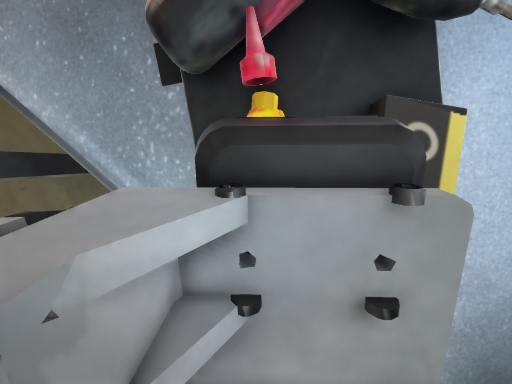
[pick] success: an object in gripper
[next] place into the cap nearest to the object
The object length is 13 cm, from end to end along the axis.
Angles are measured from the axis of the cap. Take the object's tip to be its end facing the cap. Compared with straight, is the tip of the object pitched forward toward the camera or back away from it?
The tip is pitched back away from the camera.
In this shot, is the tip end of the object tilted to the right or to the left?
It's tilted to the right.
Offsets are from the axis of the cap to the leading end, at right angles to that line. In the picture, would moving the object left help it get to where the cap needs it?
Yes
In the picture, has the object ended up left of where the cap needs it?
No
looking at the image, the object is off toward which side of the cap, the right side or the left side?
the right side
